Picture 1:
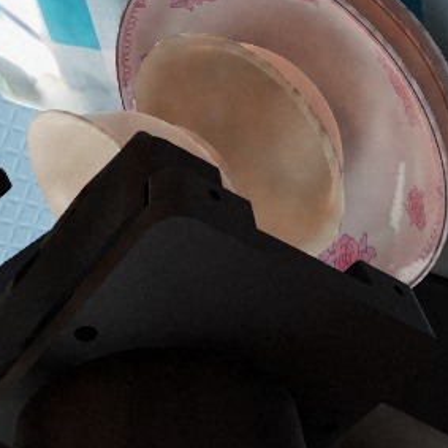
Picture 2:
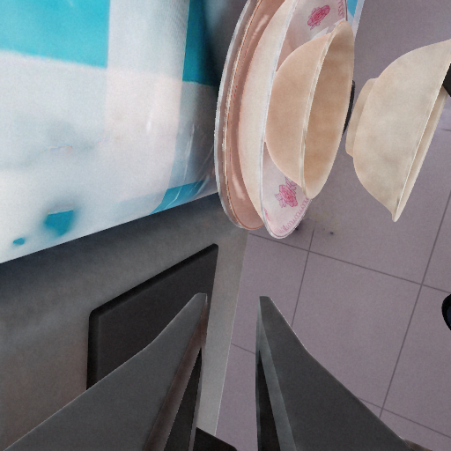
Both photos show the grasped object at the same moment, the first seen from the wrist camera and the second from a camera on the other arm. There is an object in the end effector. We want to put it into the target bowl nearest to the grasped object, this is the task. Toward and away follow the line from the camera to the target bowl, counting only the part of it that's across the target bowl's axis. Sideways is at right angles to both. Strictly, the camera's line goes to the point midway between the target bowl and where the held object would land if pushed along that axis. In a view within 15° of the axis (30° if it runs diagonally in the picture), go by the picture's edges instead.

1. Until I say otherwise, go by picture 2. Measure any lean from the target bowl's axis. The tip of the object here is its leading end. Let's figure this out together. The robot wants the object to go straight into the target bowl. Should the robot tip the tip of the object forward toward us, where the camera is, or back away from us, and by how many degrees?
Forward toward us, 3 degrees.
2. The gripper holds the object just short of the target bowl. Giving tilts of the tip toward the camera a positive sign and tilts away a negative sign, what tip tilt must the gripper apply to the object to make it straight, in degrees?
+3°
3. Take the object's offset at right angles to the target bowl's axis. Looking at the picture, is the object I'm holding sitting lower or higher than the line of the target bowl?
higher
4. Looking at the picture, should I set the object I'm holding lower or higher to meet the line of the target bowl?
lower
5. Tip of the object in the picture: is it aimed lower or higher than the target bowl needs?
higher
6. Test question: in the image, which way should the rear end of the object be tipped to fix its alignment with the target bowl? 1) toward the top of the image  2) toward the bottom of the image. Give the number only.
1
